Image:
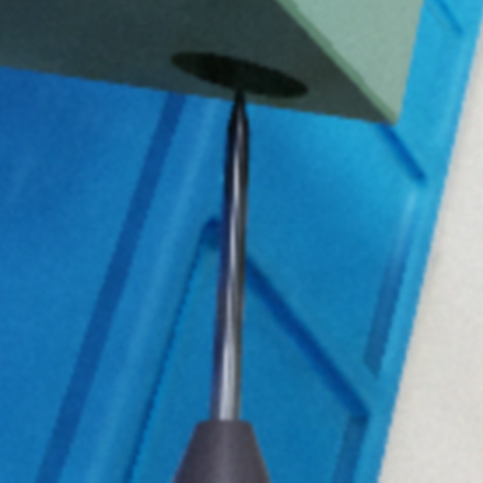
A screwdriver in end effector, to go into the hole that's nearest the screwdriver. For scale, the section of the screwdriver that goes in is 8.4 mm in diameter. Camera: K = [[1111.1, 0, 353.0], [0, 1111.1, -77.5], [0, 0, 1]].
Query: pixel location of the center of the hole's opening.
[238, 75]
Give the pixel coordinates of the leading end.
[239, 90]
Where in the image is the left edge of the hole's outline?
[169, 58]
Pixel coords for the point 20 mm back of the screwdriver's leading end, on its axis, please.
[227, 366]
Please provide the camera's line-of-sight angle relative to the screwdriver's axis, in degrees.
63 degrees
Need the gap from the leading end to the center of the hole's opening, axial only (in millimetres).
0.7 mm
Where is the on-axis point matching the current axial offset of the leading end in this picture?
[236, 85]
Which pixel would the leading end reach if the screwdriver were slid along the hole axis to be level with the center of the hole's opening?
[242, 81]
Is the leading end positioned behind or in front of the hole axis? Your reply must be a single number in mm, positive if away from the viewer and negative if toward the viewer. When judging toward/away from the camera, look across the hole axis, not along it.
1.7
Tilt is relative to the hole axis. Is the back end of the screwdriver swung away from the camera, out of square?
No
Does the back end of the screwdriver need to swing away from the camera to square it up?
Yes
